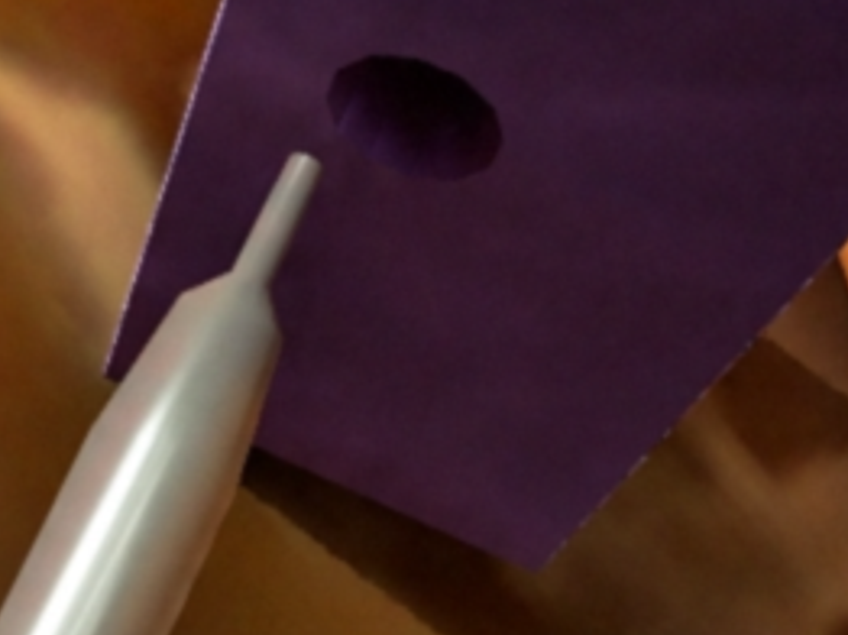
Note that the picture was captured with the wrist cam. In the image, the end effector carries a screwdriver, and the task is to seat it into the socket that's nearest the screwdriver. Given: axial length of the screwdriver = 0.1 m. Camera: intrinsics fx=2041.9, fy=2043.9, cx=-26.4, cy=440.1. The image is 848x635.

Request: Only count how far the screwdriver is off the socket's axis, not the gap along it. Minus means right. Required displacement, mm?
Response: -3 mm
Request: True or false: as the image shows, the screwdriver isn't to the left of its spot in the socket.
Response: False
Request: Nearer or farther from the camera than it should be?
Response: farther
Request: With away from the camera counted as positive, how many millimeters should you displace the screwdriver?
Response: -3 mm
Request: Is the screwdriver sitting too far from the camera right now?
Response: Yes
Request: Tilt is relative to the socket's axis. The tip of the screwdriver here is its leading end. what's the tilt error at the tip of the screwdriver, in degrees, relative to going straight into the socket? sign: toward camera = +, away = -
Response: +10°
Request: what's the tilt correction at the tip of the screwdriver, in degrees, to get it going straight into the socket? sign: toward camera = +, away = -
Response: -10°
